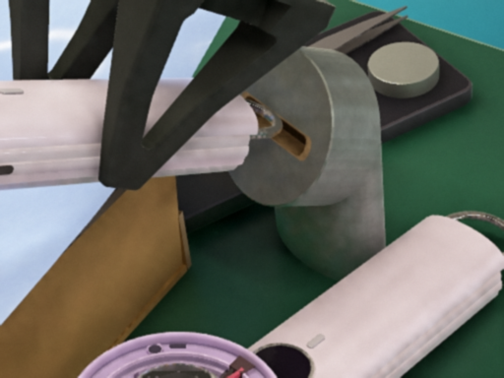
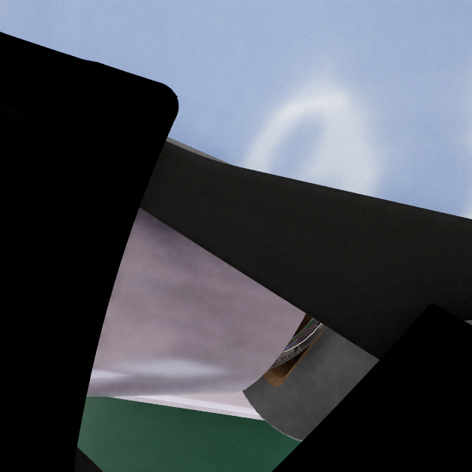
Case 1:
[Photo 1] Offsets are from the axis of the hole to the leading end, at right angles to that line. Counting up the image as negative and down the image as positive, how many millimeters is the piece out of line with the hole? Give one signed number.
-4.0 mm

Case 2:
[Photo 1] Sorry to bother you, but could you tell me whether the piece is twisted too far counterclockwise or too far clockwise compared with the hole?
Counterclockwise

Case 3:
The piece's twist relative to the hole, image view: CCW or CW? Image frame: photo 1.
CCW

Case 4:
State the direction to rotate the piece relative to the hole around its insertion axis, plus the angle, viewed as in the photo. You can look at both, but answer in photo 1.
clockwise, 2.0°

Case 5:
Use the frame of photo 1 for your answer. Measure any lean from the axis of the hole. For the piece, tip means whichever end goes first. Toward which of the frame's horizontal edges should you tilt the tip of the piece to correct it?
Toward the bottom edge
